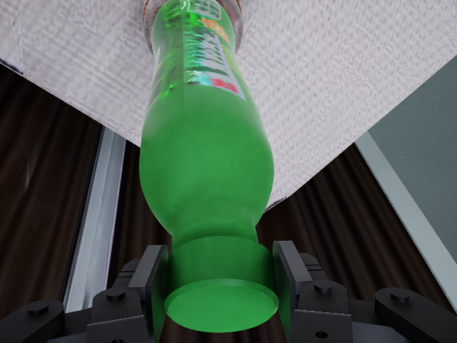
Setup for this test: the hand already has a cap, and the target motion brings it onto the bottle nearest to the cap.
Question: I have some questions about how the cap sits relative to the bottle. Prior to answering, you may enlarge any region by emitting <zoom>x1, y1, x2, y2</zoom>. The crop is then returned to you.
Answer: <zoom>140, 153, 330, 343</zoom>
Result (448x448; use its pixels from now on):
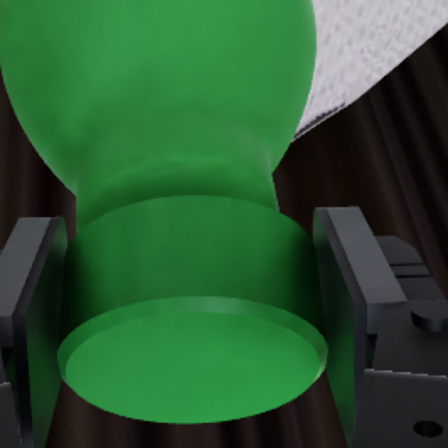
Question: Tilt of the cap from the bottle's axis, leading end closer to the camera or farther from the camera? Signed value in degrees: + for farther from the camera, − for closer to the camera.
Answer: -8.6
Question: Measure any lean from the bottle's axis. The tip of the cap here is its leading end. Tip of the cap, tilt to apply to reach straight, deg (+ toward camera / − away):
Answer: -8.6°
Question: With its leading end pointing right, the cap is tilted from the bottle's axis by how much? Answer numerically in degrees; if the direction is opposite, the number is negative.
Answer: 4.6
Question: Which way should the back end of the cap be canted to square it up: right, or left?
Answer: It should be canted right.
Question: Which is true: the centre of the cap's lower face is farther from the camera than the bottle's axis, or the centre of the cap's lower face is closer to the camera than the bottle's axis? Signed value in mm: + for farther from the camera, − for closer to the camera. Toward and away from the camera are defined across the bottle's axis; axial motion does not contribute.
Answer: -1.7
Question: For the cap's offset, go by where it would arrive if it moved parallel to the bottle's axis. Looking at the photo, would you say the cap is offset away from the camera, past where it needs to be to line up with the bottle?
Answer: No
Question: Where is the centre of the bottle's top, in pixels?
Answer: x=179, y=235
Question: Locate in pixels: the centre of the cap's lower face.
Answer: x=190, y=267
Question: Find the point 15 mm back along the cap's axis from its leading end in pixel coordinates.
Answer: x=192, y=356
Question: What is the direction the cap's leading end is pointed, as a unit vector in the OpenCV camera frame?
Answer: [-0.03, -0.73, 0.68]
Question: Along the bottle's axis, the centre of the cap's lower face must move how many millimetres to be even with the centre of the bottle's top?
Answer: 8.2 mm
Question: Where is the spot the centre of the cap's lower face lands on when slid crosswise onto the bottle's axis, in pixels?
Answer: x=183, y=274
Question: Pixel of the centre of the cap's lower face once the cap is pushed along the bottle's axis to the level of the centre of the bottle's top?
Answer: x=186, y=227
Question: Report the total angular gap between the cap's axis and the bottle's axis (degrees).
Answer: 9.8 degrees
